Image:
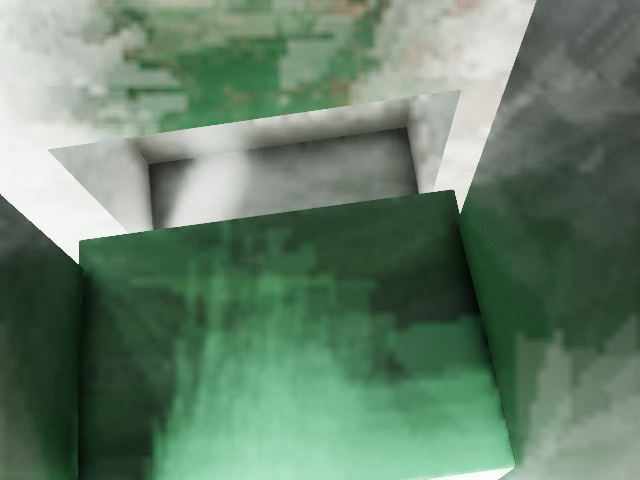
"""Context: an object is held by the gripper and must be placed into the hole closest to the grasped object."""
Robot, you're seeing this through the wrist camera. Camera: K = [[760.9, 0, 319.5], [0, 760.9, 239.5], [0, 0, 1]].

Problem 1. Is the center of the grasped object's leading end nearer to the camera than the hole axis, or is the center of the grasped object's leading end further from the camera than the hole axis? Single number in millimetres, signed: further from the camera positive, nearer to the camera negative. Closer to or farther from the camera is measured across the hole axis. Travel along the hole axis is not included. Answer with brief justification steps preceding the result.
Leading end at (285, 282), hole at (275, 193)
Gap along the axis ≈ 11.5 mm
Pushed straight in, it lands at (273, 192)
Its miss has a component of 0.7 px nearer to the camera
Scale that way ≈ 2.84 px/mm
Offset = 0.7 / 2.84 = 0.2 mm
=> -0.2
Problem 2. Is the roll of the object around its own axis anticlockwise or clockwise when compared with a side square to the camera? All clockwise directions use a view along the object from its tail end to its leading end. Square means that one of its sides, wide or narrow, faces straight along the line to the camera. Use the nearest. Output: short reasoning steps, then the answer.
Across its leading end, its midline runs from (132, 303) to (437, 261)
Square to the camera, that would run from (130, 300) to (436, 264)
So it's rolled about 3° anticlockwise
=> Anticlockwise
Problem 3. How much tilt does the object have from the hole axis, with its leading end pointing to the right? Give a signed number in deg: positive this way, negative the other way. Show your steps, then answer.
Leading end at (285, 282)
20 mm back along its center line: (304, 452)
If it were straight, that would be at (306, 453)
The difference has a component of 2.0 px to the left
At about 9.04 px/mm, that's 2.0 / 9.04 = 0.2 mm
Its tail end leans asin(0.2 / 20) = 1° that way, so its leading end points to the right
=> 1
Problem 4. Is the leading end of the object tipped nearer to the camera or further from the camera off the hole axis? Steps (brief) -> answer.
If it were straight, the object would be seen about 76° from end-on
It's seen about 69° from end-on
Its tail end leans 76 - 69 = 7° nearer to the camera, so its leading end points further from the camera
=> Further
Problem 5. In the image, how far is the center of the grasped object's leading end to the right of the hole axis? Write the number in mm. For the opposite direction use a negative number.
-0.2
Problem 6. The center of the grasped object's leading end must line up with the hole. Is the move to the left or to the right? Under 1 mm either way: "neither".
neither
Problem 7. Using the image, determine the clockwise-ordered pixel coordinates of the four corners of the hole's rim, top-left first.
(46, 149), (461, 89), (424, 221), (155, 260)
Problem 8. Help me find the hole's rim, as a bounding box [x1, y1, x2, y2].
[46, 89, 461, 260]
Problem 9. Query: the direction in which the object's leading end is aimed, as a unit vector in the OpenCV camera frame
[-0.12, -0.91, 0.40]
